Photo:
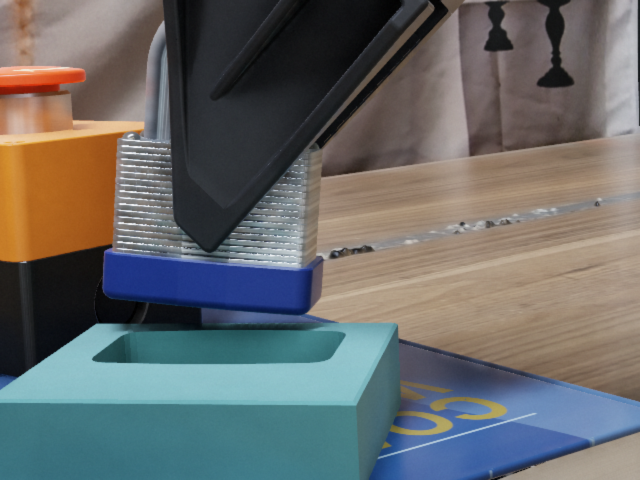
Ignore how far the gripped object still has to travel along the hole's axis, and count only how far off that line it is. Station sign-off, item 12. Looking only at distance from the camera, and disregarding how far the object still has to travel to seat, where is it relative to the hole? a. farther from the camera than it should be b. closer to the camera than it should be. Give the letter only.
a
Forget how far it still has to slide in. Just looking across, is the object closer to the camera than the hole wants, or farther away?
farther away
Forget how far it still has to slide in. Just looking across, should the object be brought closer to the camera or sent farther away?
closer
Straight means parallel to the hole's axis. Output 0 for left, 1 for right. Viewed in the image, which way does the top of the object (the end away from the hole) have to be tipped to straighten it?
0
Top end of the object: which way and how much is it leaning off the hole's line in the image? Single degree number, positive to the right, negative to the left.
7°
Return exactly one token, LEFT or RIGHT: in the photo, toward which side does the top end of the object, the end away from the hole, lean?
RIGHT
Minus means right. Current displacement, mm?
1 mm
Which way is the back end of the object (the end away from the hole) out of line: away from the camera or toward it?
Away from the camera
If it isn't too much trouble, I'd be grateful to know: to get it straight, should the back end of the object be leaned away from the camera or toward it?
Toward
